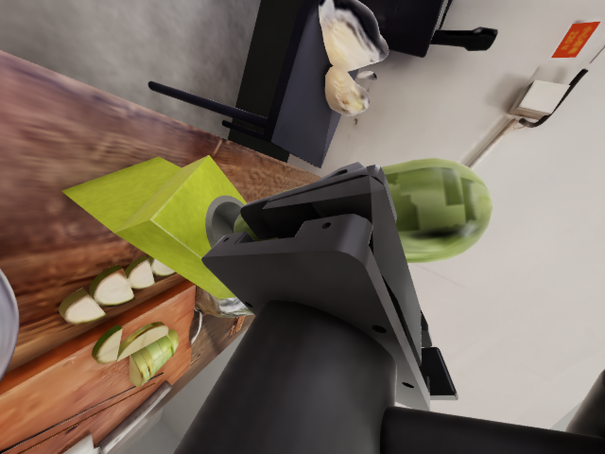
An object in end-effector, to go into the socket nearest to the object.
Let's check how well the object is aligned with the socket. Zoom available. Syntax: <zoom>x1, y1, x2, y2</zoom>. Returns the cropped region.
<zoom>160, 10, 490, 340</zoom>
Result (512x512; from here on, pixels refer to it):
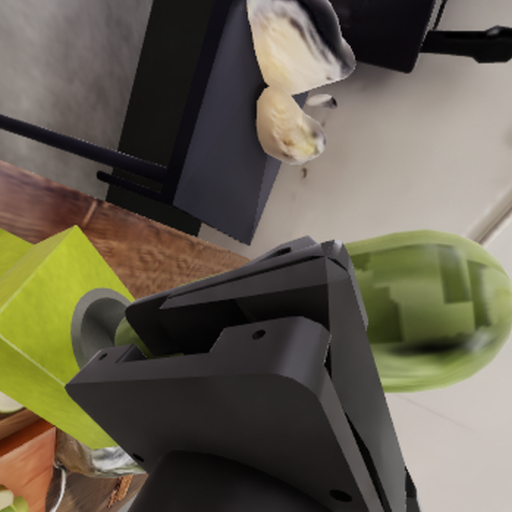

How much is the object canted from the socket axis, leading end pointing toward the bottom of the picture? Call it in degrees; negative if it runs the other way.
-5

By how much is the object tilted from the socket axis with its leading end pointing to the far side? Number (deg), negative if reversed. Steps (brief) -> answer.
If it were straight, the object would be seen about 56° from end-on
It's seen about 39° from end-on
Its back end leans 56 - 39 = 17° to the near side, so its leading end points to the far side
=> 17

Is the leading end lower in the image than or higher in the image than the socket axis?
Lower

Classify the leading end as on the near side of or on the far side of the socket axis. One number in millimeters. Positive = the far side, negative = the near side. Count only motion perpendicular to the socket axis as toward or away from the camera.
12.4

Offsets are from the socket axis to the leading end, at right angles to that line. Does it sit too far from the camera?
Yes.
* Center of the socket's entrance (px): [119, 344]
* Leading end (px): [141, 343]
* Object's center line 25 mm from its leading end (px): [167, 340]
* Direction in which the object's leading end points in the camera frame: [-0.81, 0.09, 0.58]
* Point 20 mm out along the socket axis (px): [144, 337]
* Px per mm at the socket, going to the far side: 1.0
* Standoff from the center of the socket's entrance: 8.3 mm
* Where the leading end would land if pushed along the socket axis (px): [131, 346]
